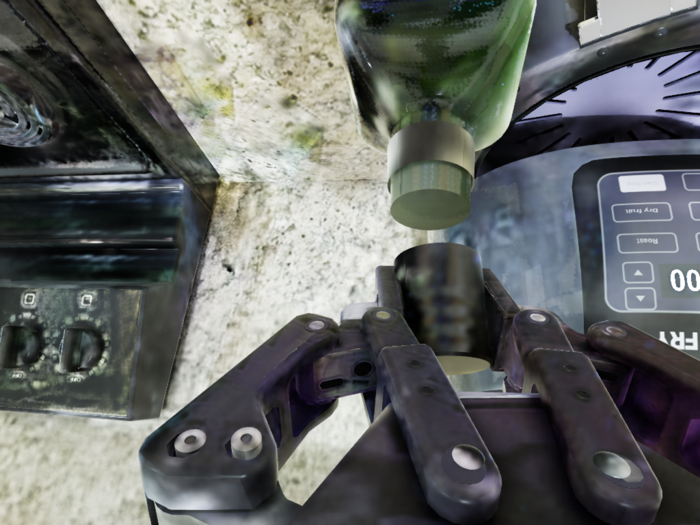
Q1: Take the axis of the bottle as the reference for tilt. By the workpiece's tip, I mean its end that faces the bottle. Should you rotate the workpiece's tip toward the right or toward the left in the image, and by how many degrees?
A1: Toward the right, 4°
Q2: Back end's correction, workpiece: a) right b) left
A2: b
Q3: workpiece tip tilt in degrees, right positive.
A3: -4
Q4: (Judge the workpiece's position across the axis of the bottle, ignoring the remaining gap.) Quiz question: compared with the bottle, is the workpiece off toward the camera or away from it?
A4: Away from it
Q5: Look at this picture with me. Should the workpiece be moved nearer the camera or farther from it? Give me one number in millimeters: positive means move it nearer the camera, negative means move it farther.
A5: +12.9 mm
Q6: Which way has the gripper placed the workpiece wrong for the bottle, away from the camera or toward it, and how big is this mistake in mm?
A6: Away from the camera, 12.9 mm.
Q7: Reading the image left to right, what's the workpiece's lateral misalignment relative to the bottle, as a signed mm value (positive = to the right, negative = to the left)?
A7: +2.5 mm
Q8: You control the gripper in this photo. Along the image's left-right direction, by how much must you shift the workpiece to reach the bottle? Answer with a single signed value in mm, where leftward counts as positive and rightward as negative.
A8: +2.5 mm
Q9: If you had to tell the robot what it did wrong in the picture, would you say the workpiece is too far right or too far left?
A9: I'd say it's too far right.
